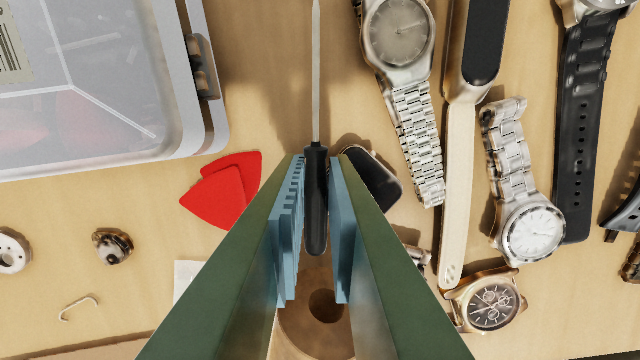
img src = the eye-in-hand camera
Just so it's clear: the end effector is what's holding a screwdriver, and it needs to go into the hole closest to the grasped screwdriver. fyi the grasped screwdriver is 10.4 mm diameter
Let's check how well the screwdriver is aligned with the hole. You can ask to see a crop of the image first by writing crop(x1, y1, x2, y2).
crop(200, 120, 440, 360)
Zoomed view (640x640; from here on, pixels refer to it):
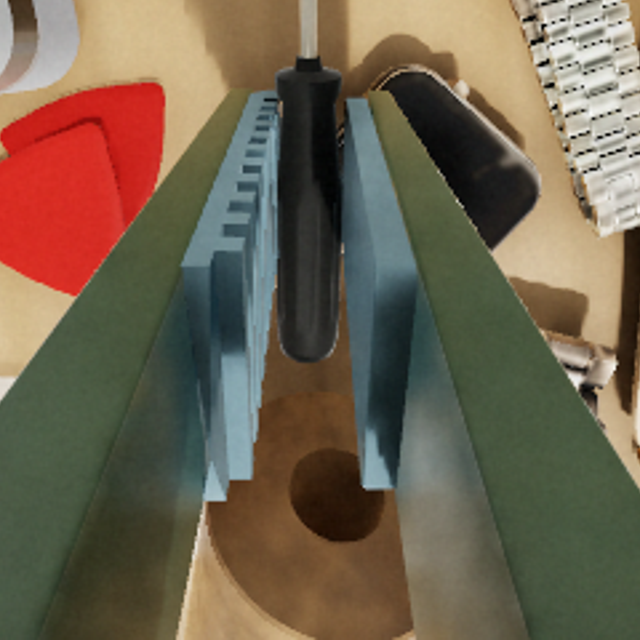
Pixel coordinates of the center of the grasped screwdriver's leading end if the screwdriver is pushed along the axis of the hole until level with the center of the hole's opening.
(297, 396)
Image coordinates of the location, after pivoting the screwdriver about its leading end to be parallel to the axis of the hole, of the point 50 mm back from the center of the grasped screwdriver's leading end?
(370, 61)
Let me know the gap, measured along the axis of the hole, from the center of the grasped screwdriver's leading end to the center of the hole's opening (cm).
1.11 cm
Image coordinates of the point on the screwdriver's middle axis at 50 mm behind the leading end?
(308, 56)
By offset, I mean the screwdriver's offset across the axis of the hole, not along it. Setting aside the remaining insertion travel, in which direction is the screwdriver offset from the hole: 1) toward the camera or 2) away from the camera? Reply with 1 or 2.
2
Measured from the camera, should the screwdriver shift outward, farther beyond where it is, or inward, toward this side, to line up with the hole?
Inward
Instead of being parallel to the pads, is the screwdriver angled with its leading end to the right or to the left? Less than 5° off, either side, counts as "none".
none
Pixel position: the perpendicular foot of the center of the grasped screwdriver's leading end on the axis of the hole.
(351, 438)
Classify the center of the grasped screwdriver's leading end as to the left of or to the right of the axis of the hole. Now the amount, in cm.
Left, 0.99 cm
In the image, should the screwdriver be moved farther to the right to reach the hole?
Yes
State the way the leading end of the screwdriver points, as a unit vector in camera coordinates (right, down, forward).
[-0.01, 0.92, 0.39]
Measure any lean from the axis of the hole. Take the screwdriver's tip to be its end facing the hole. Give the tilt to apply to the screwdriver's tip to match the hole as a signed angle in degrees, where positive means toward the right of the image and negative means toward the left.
-10°
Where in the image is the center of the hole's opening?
(337, 491)
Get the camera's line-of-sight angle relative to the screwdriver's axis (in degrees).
48°
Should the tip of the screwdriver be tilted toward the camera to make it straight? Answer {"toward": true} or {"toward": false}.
{"toward": true}
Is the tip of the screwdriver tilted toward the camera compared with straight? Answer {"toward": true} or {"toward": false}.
{"toward": false}
